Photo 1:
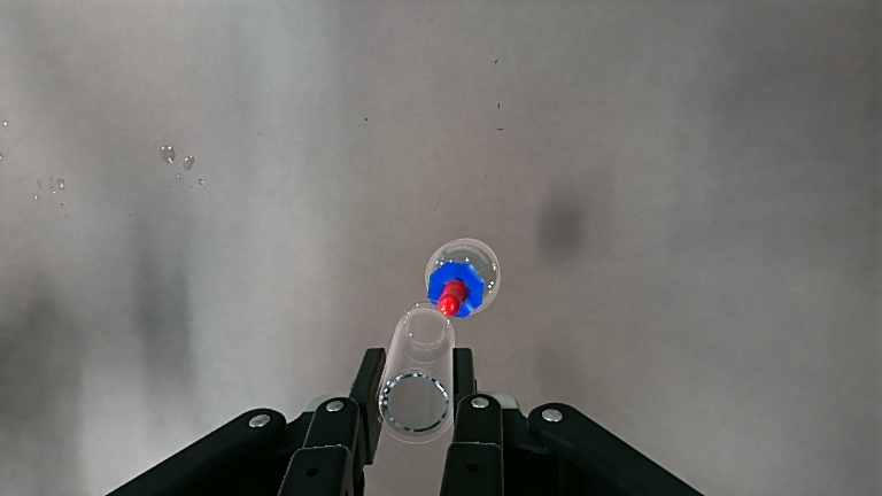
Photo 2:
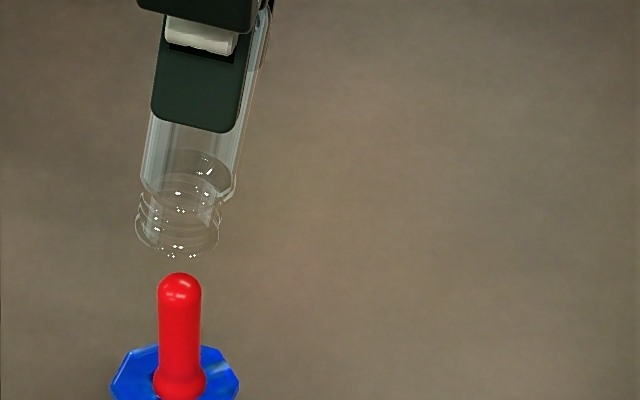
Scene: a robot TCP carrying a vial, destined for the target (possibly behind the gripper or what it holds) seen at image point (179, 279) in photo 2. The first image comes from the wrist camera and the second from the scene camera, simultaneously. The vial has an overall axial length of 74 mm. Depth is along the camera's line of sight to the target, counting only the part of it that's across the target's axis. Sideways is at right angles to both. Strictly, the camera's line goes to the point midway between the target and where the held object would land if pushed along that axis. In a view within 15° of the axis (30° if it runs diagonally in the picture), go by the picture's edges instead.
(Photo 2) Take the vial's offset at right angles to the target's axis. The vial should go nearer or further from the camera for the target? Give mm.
Further, 7.4 mm.

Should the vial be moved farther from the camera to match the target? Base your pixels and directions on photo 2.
Yes

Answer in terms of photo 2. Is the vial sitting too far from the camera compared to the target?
No

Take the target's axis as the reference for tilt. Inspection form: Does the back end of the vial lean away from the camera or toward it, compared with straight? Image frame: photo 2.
The back end leans 5° away from the camera.

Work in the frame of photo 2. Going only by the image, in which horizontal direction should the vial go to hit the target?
Rightward

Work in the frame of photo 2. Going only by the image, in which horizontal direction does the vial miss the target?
Leftward

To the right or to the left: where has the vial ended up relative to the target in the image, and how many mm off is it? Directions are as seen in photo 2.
To the left, 0.8 mm

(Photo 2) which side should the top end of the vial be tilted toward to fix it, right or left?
left
